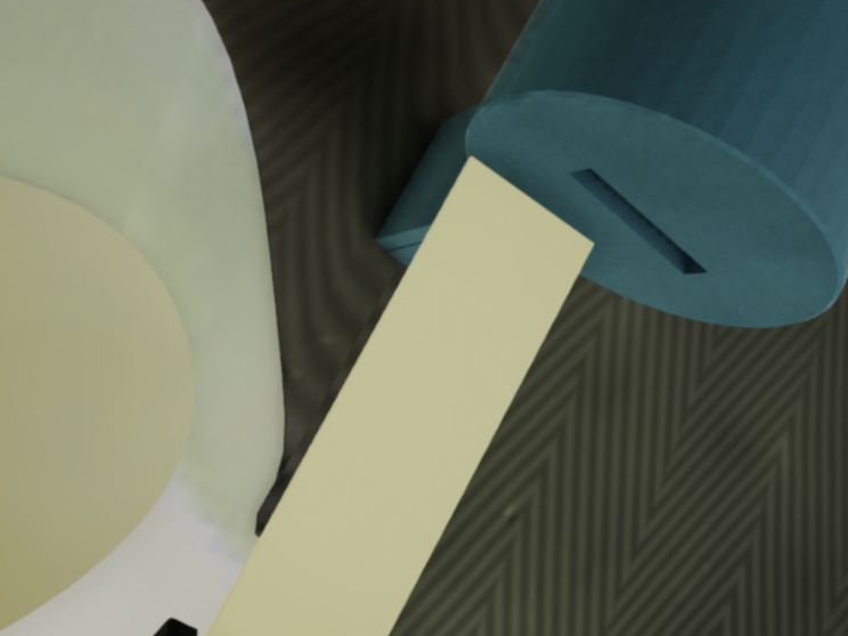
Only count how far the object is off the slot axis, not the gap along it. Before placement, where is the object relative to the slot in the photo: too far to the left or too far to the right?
It's too far to the left.

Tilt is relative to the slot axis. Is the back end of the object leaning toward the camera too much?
No

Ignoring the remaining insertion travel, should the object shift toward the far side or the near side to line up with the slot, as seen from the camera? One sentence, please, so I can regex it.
It should shift toward the far side.

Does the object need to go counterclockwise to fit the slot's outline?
No

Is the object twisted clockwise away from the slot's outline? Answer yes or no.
No

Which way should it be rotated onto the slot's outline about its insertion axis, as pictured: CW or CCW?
CW
